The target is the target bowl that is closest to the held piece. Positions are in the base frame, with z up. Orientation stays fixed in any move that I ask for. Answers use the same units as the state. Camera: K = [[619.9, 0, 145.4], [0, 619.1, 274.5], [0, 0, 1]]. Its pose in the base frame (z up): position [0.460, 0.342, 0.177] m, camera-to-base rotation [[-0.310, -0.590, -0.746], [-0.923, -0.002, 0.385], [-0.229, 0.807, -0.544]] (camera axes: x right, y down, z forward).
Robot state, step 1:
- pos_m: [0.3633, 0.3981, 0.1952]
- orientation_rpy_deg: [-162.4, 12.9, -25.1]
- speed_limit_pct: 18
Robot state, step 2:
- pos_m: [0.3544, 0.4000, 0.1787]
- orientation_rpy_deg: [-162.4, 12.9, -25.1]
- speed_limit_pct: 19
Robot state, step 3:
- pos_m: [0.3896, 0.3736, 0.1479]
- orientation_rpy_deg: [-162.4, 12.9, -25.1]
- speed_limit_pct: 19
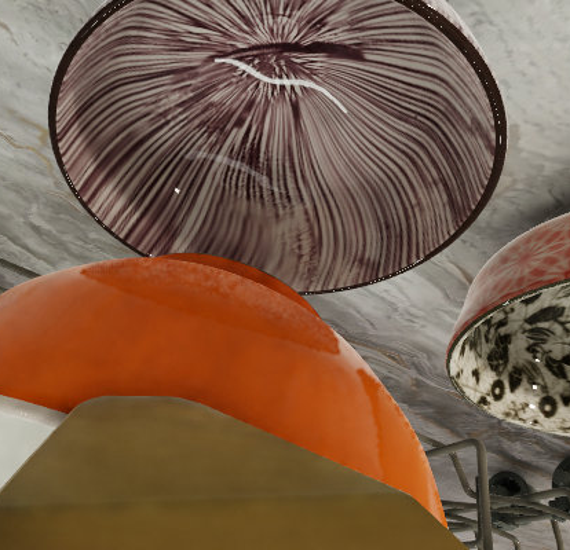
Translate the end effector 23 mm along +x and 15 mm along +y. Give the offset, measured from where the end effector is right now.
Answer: [0.0230, 0.0150, 0.0000]

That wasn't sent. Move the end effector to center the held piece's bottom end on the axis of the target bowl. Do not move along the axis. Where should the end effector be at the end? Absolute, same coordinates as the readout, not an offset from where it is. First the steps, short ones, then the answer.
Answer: Now at [0.3896, 0.3736, 0.1479]
Move by [0.0130, -0.0052, 0.0000]
x: 0.3896 + 0.0130 = 0.4026
y: 0.3736 - 0.0052 = 0.3684
z: 0.1479 + 0.0000 = 0.1479
So: [0.4026, 0.3684, 0.1479]

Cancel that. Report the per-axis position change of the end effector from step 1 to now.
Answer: [0.0263, -0.0245, -0.0473]

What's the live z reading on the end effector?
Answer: 0.1479 m
